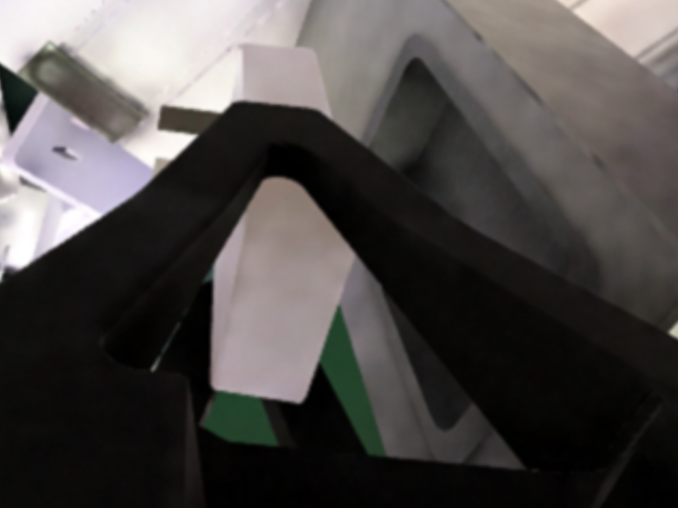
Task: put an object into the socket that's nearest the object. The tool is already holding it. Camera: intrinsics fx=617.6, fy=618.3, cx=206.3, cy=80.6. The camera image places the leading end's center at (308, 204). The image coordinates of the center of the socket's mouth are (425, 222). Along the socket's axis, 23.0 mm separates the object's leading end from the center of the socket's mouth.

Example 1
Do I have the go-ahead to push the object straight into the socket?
Not yet. Swing the object's rear end 9.1° toward the viewer, pivoting on its leading end. Then guide it straight in.

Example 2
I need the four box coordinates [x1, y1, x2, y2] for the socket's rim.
[345, 49, 576, 443]

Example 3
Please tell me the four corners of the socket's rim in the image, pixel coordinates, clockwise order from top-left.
(414, 49), (576, 269), (441, 443), (345, 197)

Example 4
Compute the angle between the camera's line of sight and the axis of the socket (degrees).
58.5°

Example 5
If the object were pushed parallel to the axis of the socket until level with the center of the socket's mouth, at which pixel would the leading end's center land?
(425, 219)
